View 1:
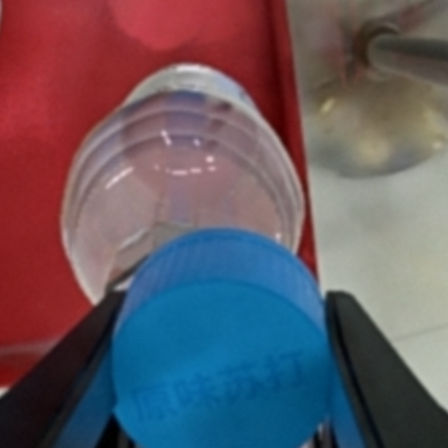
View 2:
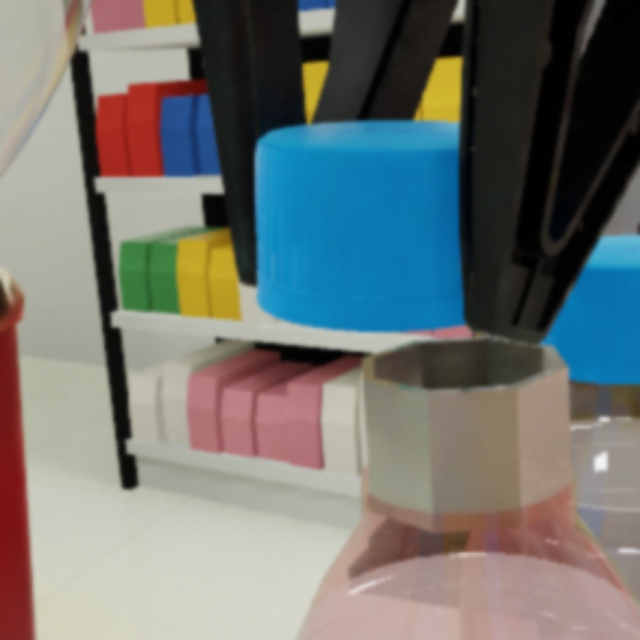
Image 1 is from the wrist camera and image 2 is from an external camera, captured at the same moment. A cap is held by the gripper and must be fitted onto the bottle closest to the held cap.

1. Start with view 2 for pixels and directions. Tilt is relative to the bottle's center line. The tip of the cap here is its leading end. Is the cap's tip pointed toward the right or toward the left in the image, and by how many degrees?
Toward the left, 3°

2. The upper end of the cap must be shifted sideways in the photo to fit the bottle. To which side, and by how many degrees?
Left, 3°

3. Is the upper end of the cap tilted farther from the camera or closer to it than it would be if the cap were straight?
closer

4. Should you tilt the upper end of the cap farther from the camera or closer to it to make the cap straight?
farther

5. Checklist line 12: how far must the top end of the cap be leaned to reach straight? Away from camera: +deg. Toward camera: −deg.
3°

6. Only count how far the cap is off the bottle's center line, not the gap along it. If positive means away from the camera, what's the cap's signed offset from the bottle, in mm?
+1.7 mm

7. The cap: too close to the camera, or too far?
Too far

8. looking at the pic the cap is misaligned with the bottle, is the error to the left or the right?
to the left

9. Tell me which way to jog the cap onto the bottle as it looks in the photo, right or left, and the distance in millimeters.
Right, 8.5 millimeters
